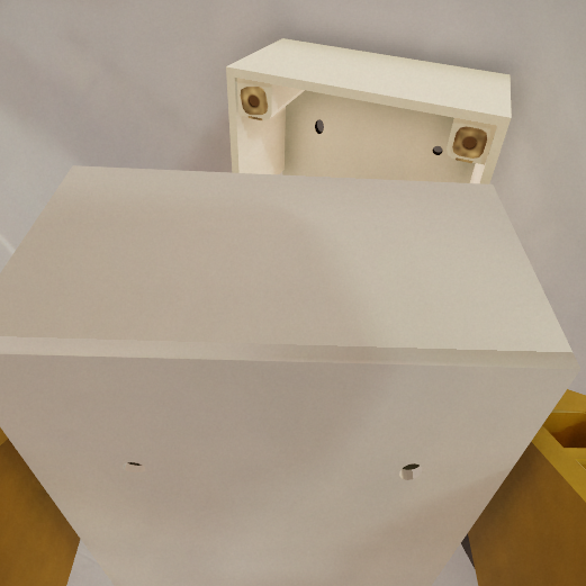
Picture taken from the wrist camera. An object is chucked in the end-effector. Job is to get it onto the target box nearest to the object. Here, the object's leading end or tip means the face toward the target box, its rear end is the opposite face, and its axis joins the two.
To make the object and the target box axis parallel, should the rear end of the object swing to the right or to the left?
Left
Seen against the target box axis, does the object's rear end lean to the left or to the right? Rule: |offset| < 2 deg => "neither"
Right
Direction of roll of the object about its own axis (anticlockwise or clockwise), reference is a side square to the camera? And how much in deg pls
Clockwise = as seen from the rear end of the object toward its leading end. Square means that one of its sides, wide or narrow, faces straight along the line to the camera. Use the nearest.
Anticlockwise, 1 deg
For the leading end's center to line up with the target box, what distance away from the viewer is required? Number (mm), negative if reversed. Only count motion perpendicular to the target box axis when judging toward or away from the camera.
-0.4
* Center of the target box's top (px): (337, 272)
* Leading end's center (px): (283, 377)
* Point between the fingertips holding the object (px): (282, 373)
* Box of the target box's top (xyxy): [224, 65, 512, 412]
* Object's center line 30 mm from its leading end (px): (276, 512)
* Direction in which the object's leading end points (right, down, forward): [-0.01, -0.65, 0.76]
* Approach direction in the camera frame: [0.32, -0.57, 0.75]
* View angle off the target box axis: 42 deg
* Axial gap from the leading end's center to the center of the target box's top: 41.4 mm
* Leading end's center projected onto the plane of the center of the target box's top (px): (335, 271)
